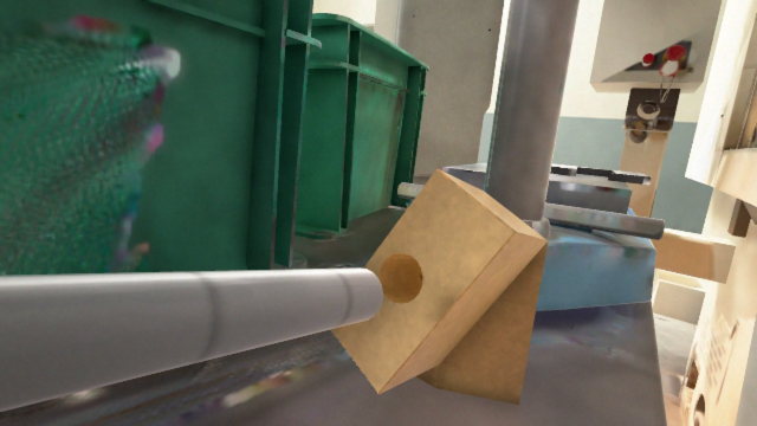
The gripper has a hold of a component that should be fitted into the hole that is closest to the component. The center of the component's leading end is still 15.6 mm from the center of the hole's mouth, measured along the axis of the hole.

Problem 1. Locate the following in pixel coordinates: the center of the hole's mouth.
(400, 278)
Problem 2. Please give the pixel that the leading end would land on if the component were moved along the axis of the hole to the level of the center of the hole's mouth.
(398, 290)
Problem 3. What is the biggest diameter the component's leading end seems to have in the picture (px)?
53 px
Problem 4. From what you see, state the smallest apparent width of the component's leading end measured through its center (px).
44 px
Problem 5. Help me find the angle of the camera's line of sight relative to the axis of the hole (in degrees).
29.8 degrees
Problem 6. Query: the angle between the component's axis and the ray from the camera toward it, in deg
31.4 degrees
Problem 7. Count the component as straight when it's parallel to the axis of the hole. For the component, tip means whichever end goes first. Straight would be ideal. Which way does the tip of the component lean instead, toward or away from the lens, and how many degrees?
Away from the lens, 4.1°
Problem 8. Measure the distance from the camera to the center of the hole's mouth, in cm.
9.8 cm
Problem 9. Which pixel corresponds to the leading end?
(362, 293)
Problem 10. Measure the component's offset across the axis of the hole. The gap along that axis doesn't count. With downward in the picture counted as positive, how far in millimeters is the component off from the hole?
+2.9 mm
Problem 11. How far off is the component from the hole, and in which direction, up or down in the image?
2.9 mm down
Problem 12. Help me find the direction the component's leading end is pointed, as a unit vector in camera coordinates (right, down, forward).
[0.48, 0.11, 0.87]
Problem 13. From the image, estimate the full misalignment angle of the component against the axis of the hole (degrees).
4.2 degrees
